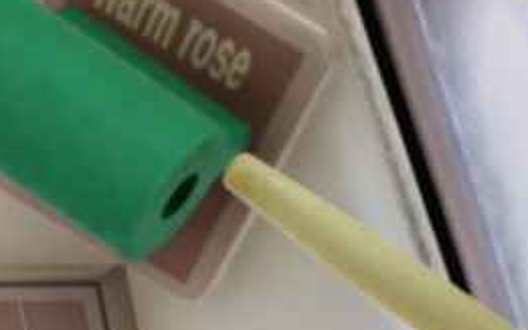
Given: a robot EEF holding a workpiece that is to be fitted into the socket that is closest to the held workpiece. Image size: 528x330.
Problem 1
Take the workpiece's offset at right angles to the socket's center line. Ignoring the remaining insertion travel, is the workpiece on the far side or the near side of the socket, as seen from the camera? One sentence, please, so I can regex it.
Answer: It is on the near side.
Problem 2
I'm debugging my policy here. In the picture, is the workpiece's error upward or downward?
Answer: Upward
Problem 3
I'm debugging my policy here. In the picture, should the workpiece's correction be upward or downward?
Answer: Downward
